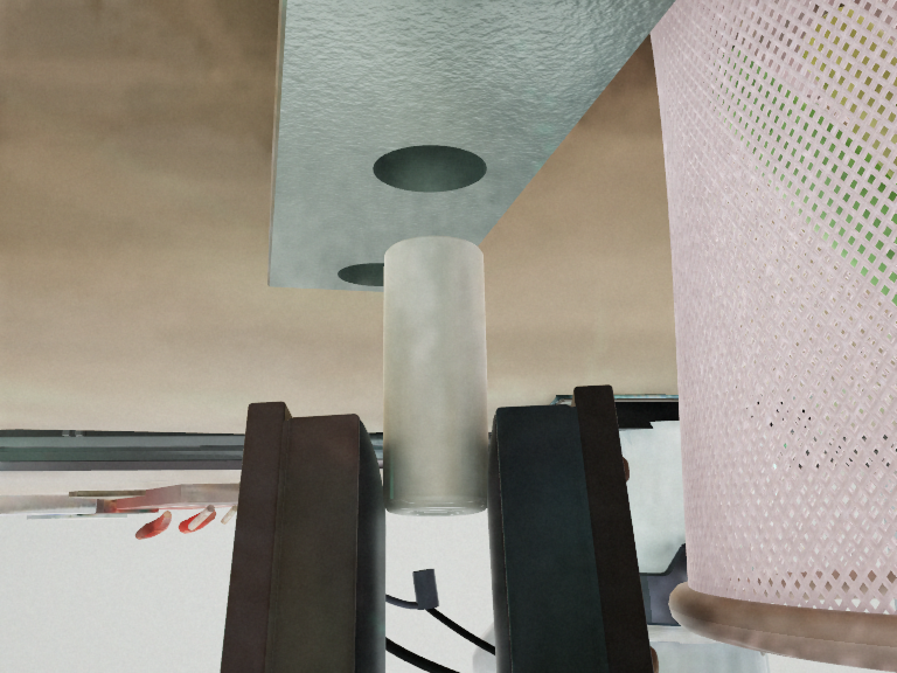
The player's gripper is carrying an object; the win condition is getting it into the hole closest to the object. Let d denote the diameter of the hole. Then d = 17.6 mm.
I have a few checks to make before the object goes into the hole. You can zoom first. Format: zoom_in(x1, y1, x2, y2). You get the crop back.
zoom_in(150, 120, 650, 620)
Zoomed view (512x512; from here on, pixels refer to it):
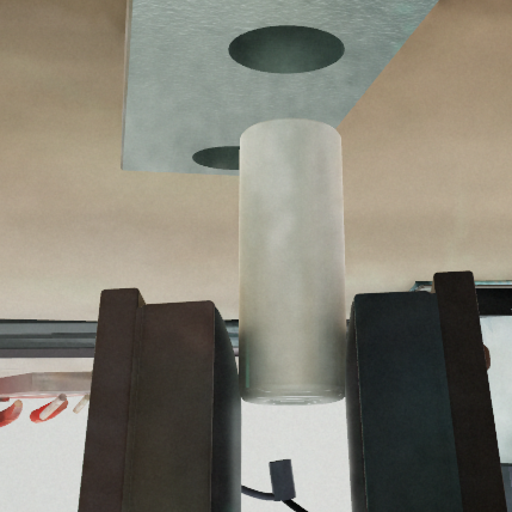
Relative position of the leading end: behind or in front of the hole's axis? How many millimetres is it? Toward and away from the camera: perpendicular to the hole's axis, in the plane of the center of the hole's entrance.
Behind, 2 mm
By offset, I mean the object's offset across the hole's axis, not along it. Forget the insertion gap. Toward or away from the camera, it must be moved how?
Toward the camera
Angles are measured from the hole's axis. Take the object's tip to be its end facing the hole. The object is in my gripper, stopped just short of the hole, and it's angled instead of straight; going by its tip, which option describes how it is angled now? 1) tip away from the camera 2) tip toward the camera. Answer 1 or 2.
1
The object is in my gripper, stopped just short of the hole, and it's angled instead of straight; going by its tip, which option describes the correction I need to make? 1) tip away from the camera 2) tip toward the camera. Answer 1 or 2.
2
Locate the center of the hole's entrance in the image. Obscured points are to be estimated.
(286, 51)
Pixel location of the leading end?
(290, 138)
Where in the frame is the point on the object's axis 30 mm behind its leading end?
(292, 336)
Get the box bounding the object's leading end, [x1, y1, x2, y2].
[240, 117, 340, 157]
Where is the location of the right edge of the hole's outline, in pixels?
(344, 50)
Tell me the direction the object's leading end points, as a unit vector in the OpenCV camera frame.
[-0.02, -0.95, 0.30]
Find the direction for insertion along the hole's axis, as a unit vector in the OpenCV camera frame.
[-0.01, -0.98, 0.22]
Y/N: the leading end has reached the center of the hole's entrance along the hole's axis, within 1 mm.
No
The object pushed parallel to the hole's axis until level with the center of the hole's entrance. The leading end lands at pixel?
(289, 55)
